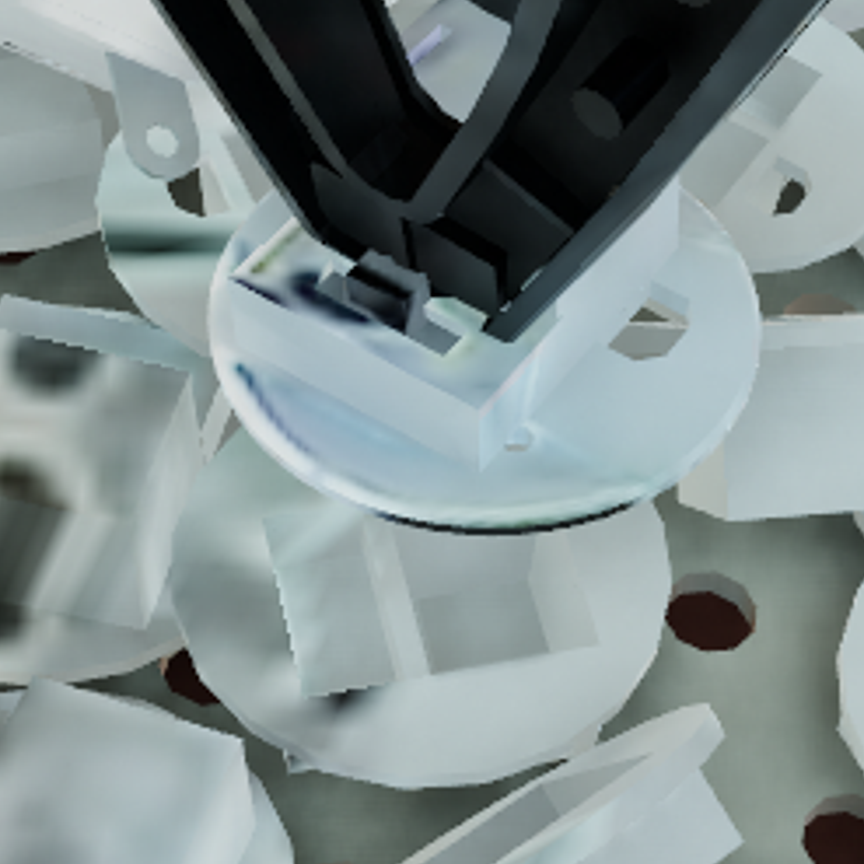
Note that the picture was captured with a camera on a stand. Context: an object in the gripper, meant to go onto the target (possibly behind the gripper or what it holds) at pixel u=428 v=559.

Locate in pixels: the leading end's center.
(492, 336)

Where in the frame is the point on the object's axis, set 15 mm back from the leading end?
(491, 161)

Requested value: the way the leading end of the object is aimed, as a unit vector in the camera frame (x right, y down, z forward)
[-0.17, 0.58, 0.80]

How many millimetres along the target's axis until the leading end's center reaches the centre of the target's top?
18.4 mm

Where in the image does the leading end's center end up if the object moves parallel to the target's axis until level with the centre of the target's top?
(474, 503)

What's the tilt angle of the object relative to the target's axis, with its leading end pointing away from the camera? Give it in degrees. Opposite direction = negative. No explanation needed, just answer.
-1

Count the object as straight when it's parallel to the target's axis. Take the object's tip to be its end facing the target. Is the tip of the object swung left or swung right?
It's swung right.

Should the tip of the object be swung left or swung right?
It should be swung left.

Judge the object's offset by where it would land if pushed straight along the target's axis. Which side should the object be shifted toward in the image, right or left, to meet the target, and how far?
Left, 2.8 mm

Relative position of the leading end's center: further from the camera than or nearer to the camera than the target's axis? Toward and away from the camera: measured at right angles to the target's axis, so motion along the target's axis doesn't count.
Further

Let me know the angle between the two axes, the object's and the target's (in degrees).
4°
